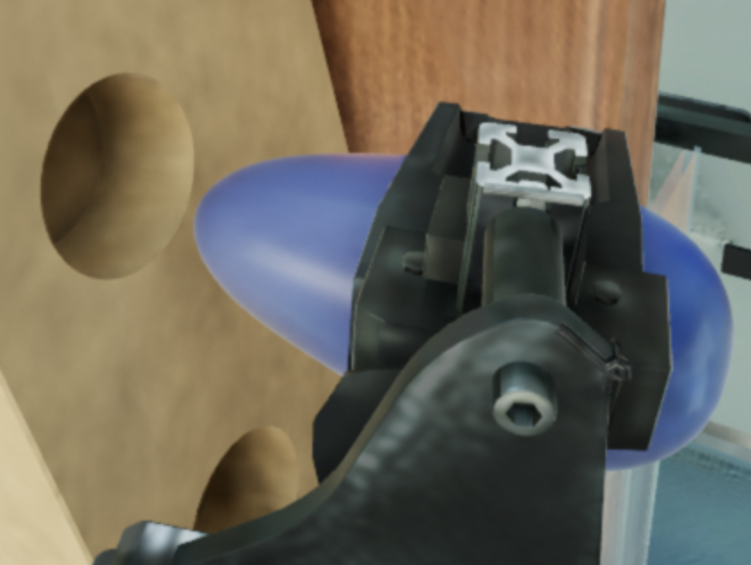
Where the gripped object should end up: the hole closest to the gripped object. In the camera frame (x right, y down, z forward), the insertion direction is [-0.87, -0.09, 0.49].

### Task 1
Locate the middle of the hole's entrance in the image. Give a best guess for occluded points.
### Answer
[123, 176]
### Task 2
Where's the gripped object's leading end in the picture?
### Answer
[201, 211]
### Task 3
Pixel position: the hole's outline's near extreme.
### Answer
[43, 161]
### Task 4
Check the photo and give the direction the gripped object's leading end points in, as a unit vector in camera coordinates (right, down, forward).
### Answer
[-0.92, -0.23, 0.31]
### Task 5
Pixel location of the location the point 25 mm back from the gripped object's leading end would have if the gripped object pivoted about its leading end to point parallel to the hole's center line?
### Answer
[335, 235]
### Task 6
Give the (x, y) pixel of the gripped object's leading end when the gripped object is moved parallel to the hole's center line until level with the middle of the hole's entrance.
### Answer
[130, 198]
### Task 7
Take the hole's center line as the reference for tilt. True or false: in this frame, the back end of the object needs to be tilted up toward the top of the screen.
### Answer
True
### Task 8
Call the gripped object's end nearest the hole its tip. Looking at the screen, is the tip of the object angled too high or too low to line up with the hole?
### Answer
Too high
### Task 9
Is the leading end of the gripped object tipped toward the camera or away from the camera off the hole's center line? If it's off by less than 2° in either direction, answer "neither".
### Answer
Toward
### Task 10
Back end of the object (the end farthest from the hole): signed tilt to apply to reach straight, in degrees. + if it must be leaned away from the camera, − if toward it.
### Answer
-12°
